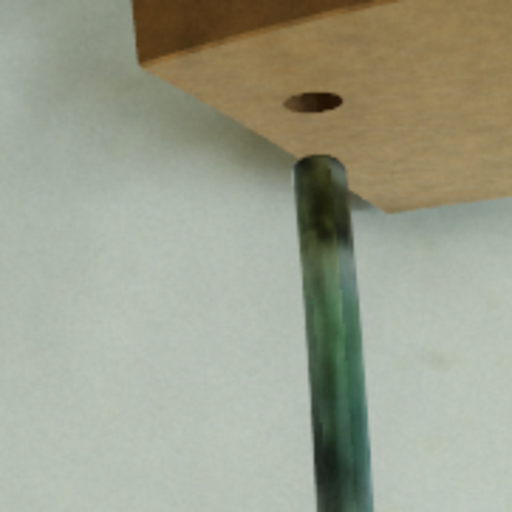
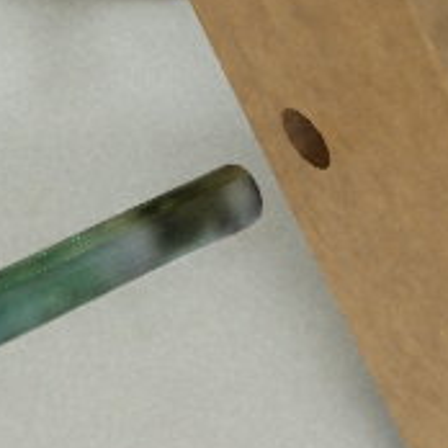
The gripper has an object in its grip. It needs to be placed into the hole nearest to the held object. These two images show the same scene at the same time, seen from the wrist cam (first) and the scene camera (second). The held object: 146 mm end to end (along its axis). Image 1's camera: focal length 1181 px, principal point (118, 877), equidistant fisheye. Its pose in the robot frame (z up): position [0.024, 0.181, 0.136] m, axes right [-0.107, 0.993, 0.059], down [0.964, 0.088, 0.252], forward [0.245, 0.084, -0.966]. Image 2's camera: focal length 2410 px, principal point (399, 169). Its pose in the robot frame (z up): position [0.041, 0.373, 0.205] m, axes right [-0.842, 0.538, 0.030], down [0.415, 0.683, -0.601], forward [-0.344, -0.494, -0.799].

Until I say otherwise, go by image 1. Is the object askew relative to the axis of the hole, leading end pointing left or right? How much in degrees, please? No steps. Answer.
1° right

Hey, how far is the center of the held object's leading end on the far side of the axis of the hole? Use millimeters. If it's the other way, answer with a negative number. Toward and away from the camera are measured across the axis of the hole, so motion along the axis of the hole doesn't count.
2

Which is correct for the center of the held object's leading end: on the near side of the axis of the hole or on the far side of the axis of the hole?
far side

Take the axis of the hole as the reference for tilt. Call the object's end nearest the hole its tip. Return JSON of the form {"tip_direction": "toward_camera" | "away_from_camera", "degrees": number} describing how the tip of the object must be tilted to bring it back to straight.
{"tip_direction": "toward_camera", "degrees": 12}

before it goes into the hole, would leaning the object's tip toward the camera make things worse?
no
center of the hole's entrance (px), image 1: (313, 102)
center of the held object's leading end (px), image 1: (318, 163)
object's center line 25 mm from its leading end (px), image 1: (330, 303)
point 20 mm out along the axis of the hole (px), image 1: (326, 219)
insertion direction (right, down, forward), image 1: [-0.08, -0.96, -0.26]
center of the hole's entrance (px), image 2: (305, 139)
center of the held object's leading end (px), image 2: (247, 190)
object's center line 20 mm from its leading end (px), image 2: (118, 251)
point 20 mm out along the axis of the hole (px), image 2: (186, 224)
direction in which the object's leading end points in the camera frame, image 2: [0.75, -0.37, 0.55]
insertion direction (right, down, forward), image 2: [0.73, -0.54, 0.43]
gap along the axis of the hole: 10 mm
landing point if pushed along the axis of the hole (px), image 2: (306, 148)
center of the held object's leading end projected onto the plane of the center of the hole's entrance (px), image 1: (311, 107)

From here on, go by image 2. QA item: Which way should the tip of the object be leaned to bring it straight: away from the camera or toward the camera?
The tip should be leaned 8° toward the camera.
